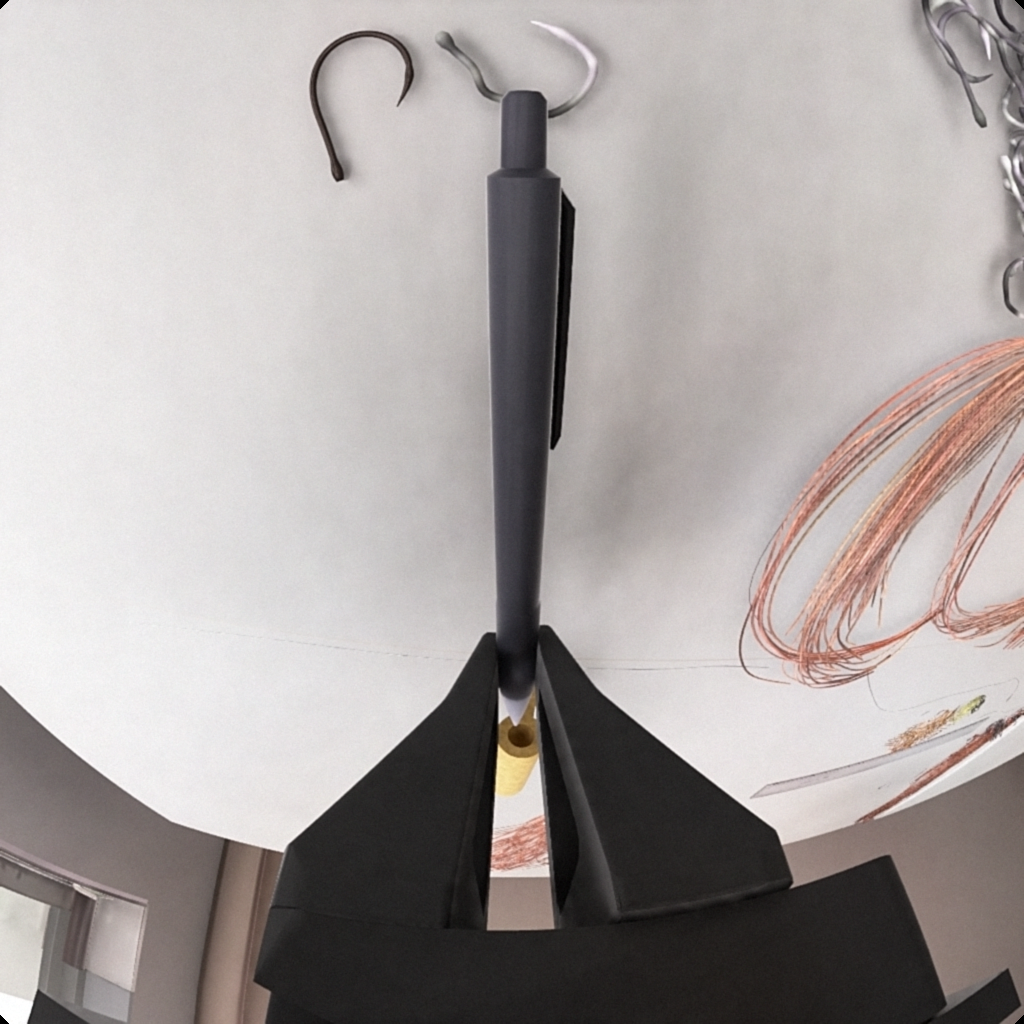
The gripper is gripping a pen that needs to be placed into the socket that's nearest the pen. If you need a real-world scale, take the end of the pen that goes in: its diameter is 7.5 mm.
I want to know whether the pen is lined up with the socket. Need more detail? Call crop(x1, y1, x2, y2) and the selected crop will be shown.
crop(450, 630, 570, 750)
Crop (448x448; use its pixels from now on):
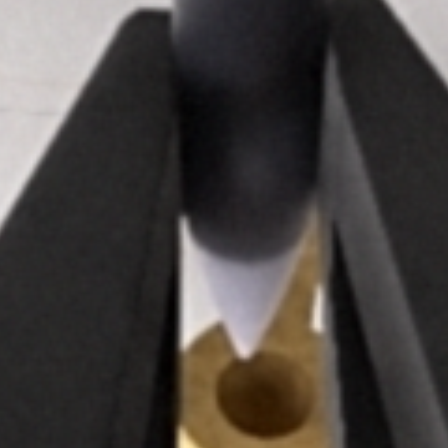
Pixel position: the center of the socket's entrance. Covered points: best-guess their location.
[265, 394]
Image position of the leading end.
[245, 354]
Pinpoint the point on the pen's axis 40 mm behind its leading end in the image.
[255, 88]
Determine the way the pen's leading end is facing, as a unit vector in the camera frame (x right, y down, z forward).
[-0.01, 0.75, 0.67]
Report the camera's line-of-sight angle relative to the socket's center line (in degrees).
25°
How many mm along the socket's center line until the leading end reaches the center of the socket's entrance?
9 mm
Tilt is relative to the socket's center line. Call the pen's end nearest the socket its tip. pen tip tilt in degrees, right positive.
6
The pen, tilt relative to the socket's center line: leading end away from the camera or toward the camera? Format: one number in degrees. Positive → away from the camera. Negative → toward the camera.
3
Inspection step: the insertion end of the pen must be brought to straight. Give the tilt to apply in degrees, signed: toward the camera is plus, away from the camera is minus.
3°
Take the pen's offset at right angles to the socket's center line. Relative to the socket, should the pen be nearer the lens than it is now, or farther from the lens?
Farther
